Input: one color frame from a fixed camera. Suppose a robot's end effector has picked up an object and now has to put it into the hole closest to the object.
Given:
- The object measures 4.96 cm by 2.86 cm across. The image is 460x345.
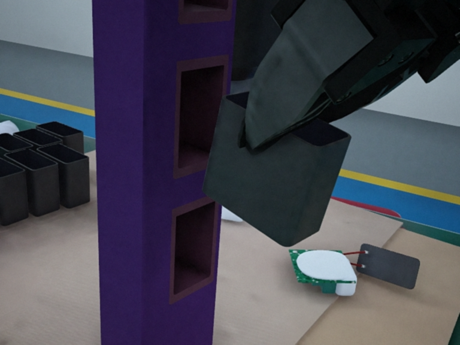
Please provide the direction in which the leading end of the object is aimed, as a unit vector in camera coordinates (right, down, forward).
[-0.72, -0.45, 0.52]
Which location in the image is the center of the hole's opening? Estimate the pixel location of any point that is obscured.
(201,116)
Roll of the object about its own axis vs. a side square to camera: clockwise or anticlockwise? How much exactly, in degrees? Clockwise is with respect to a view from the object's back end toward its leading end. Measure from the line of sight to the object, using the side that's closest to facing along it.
Anticlockwise, 29°
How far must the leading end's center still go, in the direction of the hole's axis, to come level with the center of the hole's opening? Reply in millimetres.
29.8 mm
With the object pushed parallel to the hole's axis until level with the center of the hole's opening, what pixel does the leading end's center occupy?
(185,123)
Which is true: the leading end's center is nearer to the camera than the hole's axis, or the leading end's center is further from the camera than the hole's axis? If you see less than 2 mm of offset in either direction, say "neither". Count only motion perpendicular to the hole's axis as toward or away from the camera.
Nearer
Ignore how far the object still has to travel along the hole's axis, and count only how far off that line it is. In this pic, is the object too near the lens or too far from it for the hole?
Too near
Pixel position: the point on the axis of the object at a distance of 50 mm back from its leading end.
(311,188)
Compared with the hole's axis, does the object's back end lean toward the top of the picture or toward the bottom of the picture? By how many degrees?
Down, 8°
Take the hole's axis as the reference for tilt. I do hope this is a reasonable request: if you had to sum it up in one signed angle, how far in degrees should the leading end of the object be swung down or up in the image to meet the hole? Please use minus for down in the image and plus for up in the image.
-8°
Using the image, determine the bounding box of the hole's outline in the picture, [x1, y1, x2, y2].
[177, 64, 224, 169]
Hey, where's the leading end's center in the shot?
(228,139)
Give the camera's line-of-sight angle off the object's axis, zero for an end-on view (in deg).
57°
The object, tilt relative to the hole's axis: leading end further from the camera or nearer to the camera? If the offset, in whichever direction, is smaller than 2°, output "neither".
Nearer
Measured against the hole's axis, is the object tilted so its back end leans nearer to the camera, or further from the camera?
Further
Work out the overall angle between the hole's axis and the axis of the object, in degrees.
10°
